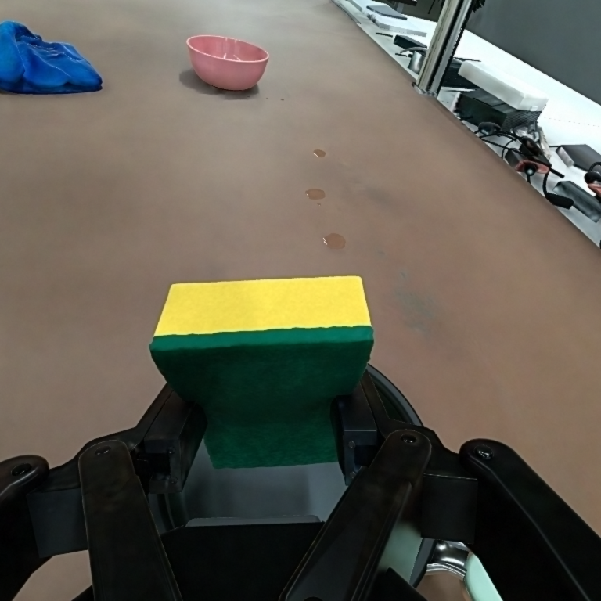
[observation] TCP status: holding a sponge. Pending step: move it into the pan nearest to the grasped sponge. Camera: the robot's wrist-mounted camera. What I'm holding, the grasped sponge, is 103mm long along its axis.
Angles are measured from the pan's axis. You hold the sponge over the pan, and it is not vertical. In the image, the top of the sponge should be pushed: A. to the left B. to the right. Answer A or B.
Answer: B
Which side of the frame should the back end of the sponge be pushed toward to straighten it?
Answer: Right
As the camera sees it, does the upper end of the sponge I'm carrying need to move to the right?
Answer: Yes
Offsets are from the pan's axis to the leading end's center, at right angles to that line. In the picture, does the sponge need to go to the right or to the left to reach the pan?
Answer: It needs to go to the right.
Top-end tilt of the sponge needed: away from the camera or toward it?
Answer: The top end needs tilting 6° away from the camera.
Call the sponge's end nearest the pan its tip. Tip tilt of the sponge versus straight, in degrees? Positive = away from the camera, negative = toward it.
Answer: +6°
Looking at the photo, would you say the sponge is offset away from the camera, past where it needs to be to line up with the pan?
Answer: No
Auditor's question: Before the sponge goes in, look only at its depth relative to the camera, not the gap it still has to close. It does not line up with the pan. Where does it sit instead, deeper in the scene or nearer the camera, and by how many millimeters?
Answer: Nearer the camera, 10 mm
